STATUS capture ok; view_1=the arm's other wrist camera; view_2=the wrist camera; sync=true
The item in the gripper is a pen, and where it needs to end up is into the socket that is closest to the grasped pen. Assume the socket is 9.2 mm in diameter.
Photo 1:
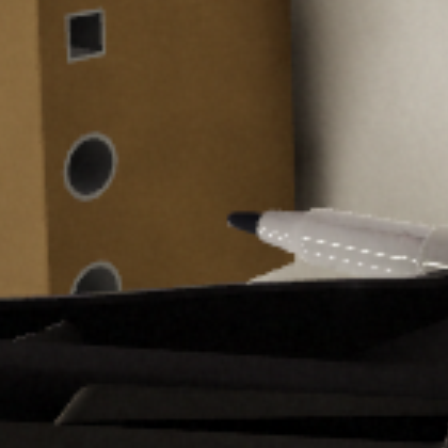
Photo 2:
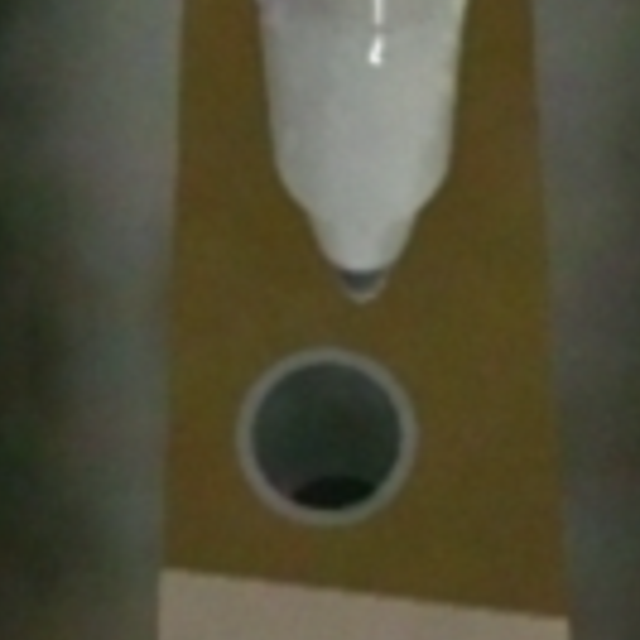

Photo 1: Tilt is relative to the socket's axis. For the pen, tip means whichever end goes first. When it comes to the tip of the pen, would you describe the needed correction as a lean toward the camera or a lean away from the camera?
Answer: Away
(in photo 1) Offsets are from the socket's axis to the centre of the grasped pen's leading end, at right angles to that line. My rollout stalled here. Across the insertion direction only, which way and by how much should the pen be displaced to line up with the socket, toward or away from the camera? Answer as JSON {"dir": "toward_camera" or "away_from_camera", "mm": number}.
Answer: {"dir": "toward_camera", "mm": 1.5}
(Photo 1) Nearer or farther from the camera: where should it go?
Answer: nearer
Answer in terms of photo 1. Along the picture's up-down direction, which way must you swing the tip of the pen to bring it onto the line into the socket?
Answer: Upward
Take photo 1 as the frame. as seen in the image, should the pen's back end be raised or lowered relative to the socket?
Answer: it should be lowered.
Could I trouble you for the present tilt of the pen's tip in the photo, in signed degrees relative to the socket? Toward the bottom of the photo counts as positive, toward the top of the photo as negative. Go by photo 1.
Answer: +3°
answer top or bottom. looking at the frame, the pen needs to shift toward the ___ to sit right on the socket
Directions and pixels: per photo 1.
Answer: top
